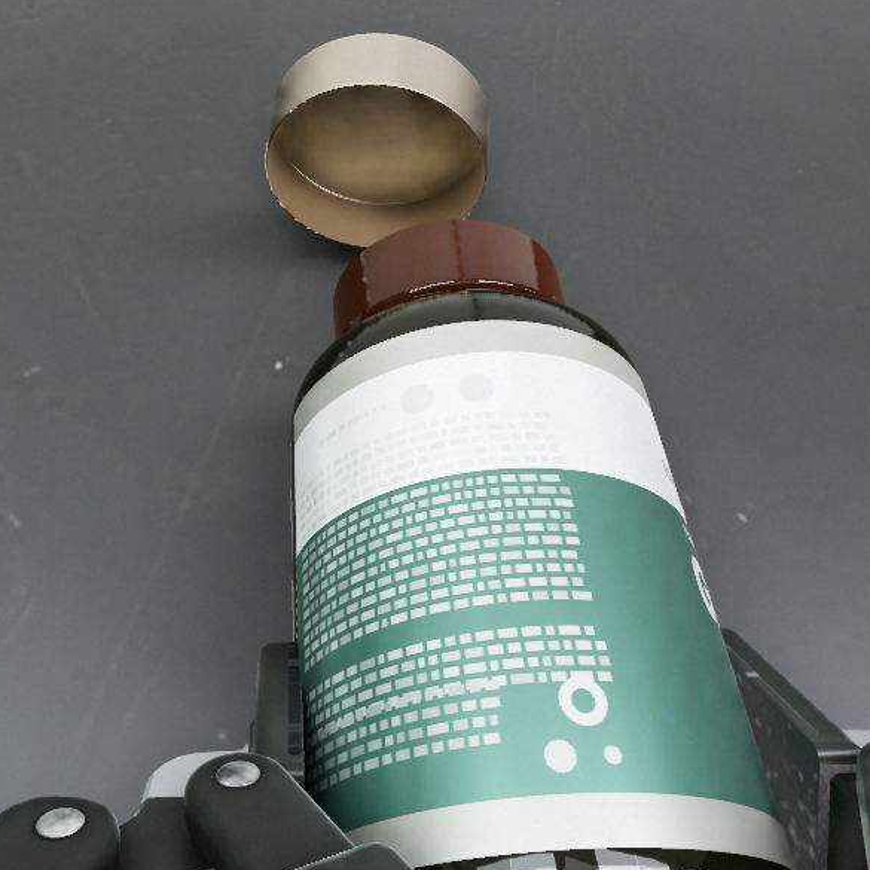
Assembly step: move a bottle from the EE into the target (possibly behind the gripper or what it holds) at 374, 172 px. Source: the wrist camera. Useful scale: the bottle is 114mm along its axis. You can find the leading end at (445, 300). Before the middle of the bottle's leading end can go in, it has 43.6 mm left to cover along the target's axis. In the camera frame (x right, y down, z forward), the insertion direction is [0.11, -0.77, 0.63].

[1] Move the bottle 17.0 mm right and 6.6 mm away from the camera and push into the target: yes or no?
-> No. That move goes the wrong way. Tilt the bottle's rear end 8 degrees left, pivoting on its leading end. Move the bottle 17.0 mm left and 6.6 mm away from the camera. Then push it straight in.
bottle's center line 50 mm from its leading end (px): (480, 522)
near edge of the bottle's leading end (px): (453, 219)
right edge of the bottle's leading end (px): (556, 296)
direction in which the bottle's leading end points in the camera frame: [-0.03, -0.75, 0.66]
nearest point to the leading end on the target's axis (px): (360, 315)
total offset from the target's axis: 18.3 mm
